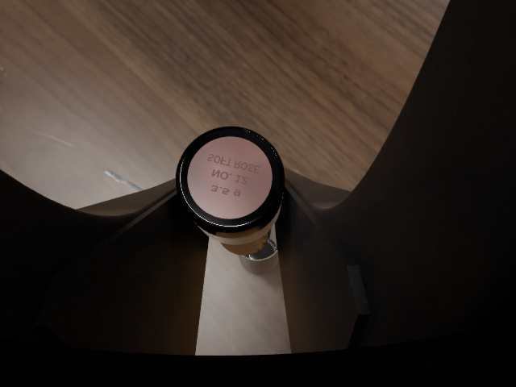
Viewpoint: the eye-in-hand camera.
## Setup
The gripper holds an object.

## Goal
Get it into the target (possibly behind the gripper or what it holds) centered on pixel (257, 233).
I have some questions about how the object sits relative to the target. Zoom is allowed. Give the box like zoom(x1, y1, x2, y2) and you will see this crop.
zoom(180, 160, 330, 310)
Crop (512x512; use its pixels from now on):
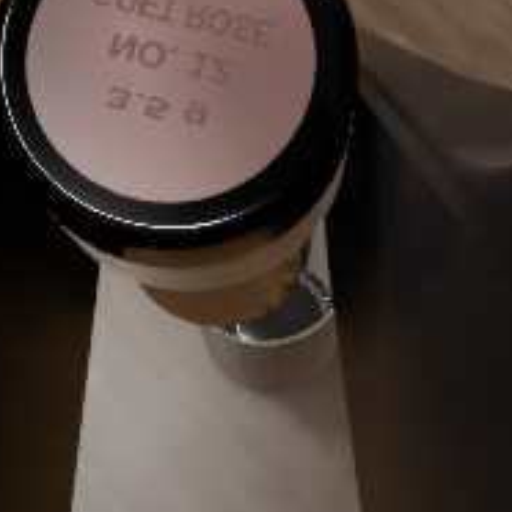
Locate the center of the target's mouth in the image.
(264, 253)
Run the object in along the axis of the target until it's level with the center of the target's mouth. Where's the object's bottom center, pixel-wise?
(231, 286)
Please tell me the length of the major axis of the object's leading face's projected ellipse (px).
187
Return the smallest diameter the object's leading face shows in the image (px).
183
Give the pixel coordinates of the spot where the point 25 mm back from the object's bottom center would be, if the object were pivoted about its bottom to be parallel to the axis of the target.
(202, 167)
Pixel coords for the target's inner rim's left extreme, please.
(177, 253)
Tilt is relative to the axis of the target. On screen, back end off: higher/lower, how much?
Lower, 3°
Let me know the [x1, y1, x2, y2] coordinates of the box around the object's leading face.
[125, 142, 311, 327]
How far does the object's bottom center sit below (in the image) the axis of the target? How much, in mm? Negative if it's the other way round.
3.4
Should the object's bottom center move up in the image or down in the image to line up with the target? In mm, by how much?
3.4 mm up
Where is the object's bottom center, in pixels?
(218, 233)
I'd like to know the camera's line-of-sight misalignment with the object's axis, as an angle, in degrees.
8
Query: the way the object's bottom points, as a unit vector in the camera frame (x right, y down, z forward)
[0.01, 0.21, 0.98]
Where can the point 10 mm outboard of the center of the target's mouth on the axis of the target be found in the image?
(263, 235)
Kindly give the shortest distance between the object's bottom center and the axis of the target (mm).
4.9
